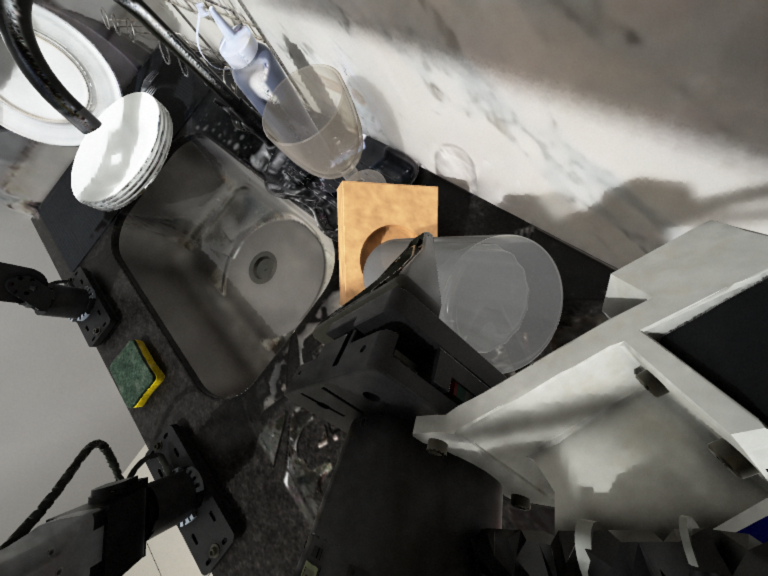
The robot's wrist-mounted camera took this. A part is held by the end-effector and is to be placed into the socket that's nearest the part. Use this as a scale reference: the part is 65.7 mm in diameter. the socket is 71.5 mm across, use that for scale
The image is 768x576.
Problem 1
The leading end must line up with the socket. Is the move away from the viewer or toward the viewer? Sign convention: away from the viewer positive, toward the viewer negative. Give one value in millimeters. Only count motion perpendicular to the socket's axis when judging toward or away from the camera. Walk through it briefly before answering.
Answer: Leading end at (398, 275), socket at (394, 260)
Gap along the axis ≈ 37.4 mm
Pushed straight in, it lands at (386, 272)
Its miss has a component of 5.9 px toward the viewer
Scale that way ≈ 0.93 px/mm
Offset = 5.9 / 0.93 = 6.3 mm
Final answer: 6.3

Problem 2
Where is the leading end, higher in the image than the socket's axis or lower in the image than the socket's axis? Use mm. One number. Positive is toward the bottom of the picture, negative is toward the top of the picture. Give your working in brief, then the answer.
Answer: Leading end at (398, 275), socket at (394, 260)
Gap along the axis ≈ 37.4 mm
Pushed straight in, it lands at (386, 272)
Its miss has a component of 13.7 px toward the bottom of the picture
Scale that way ≈ 0.98 px/mm
Offset = 13.7 / 0.98 = 14.0 mm
Final answer: 14.0
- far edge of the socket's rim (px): (425, 264)
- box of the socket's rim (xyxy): [359, 224, 425, 294]
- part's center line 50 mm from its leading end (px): (421, 282)
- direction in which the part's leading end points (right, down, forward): [-0.28, -0.14, 0.95]
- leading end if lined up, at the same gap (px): (407, 261)
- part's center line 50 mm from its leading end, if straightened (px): (421, 280)
